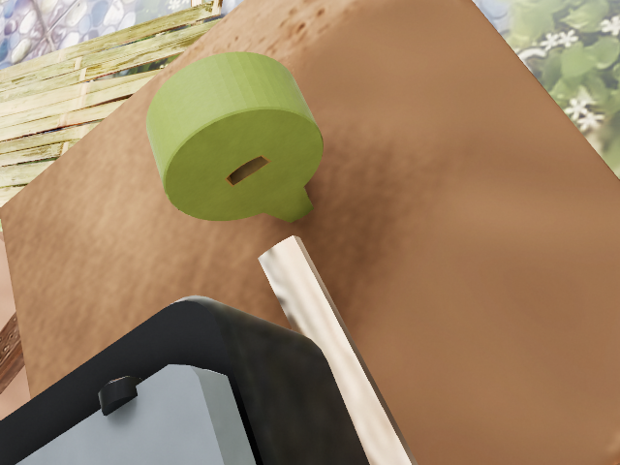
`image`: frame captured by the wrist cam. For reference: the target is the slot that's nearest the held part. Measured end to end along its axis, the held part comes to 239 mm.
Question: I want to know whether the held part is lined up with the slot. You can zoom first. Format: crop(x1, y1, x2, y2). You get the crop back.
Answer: crop(140, 50, 430, 340)
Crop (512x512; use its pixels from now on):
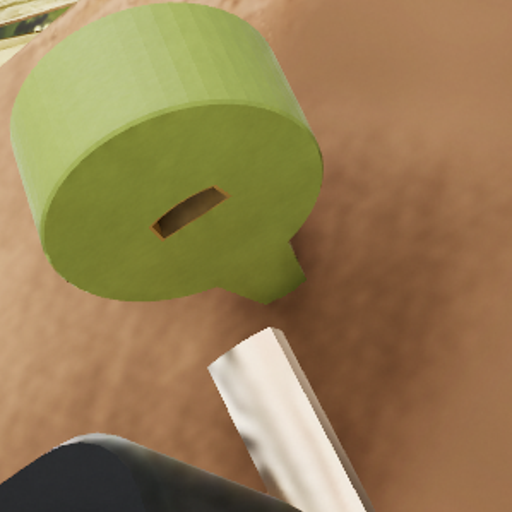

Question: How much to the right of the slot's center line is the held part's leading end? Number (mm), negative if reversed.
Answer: 0.1

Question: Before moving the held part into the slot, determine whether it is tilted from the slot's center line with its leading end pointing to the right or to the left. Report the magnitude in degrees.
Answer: left, 5°

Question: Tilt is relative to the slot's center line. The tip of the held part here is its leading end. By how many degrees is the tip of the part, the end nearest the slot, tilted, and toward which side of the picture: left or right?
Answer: 5° to the left

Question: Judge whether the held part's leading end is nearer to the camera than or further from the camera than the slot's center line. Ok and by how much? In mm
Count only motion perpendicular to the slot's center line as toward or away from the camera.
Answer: nearer, 0.1 mm

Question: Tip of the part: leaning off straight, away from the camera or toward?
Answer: Toward

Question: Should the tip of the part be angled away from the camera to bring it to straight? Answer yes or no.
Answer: yes
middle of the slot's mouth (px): (187, 211)
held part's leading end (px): (242, 349)
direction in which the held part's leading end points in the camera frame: [-0.44, -0.82, 0.37]
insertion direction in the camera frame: [-0.34, -0.79, 0.52]
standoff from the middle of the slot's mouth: 29.9 mm
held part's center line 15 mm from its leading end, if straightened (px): (273, 427)
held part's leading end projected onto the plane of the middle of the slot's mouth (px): (187, 210)
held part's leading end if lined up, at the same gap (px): (241, 349)
